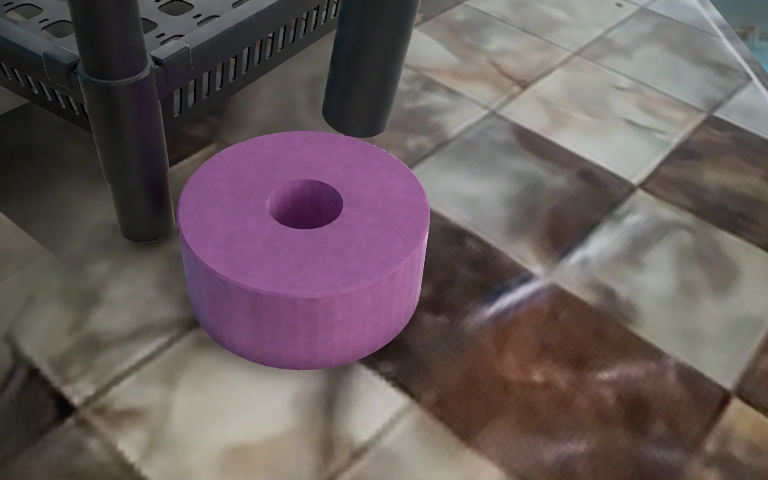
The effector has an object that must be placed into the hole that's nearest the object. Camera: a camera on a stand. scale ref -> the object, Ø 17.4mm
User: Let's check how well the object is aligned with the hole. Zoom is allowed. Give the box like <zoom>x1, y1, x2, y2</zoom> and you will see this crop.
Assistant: <zoom>170, 0, 520, 350</zoom>
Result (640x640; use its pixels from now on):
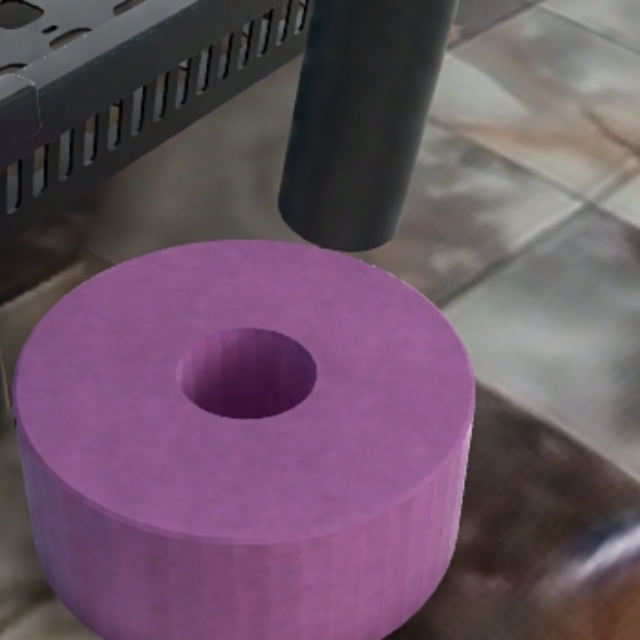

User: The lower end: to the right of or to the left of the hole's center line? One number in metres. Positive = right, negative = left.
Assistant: 0.0133

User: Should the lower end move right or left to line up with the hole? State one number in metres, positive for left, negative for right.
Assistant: 0.0133

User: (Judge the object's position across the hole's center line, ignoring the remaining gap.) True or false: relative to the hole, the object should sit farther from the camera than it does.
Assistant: True

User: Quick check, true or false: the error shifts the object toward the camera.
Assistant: True

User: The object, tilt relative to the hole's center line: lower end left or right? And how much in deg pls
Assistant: Left, 8 degrees

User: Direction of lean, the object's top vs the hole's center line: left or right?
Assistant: Right

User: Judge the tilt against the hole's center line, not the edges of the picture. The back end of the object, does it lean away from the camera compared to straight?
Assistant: No

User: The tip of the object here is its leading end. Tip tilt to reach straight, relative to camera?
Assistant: 6° toward the camera.
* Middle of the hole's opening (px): [247, 372]
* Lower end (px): [339, 209]
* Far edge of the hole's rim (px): [249, 327]
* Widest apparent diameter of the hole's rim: 141 px
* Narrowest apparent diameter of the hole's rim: 91 px
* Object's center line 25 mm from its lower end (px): [372, 60]
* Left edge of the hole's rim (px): [176, 370]
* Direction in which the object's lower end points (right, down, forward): [-0.20, 0.65, 0.74]
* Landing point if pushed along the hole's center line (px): [331, 388]
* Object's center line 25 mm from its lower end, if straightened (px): [346, 48]
